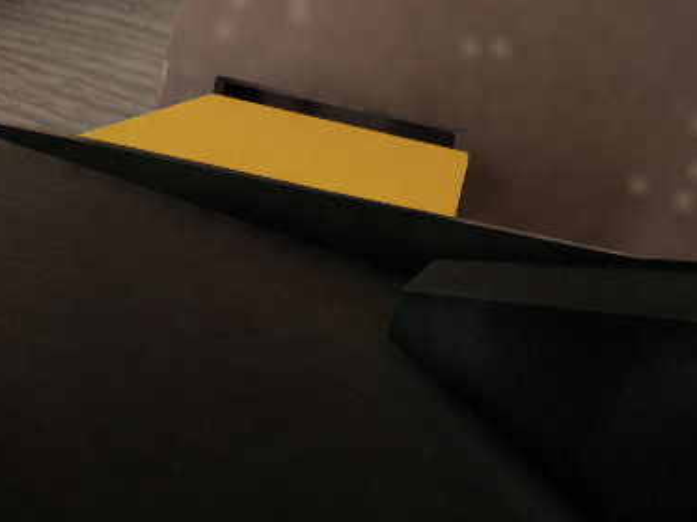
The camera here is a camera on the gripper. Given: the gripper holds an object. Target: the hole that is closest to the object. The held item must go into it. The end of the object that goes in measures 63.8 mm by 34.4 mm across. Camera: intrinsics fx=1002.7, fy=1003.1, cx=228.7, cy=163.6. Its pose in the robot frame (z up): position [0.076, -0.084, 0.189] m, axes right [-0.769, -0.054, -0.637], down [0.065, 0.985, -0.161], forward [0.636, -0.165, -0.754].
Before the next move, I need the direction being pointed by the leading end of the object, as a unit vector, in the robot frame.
[0.39, -0.32, -0.87]
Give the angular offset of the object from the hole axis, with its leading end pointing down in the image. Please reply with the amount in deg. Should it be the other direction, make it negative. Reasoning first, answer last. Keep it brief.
Leading end at (292, 348)
10 mm back along its center line: (275, 373)
If it were straight, that would be at (291, 365)
The difference has a component of 9.6 px down in the image
At about 7.9 px/mm, that's 9.6 / 7.9 = 1.2 mm
Its tail end leans asin(1.2 / 10) = 7° that way, so its leading end points up in the image
Answer: -7
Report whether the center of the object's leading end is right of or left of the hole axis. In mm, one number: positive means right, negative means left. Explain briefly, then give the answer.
Leading end at (292, 348), hole at (297, 328)
Gap along the axis ≈ 10.7 mm
Pushed straight in, it lands at (292, 333)
Its miss has a component of 5.0 px left
Scale that way ≈ 6.85 px/mm
Offset = 5.0 / 6.85 = 0.7 mm
Answer: -0.7
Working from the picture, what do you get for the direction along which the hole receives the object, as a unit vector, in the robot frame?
[0.58, -0.19, -0.79]
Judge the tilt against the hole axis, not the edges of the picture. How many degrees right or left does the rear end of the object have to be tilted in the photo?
12° right.
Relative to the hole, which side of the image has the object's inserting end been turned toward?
Right
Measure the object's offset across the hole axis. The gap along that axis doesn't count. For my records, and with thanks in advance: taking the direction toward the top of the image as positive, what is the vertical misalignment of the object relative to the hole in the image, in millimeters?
-0.7 mm
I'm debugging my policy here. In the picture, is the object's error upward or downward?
Downward
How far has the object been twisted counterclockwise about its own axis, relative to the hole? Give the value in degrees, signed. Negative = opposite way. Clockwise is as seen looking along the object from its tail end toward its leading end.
0
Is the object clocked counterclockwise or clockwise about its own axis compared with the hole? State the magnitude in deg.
0°
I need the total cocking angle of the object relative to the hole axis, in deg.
14
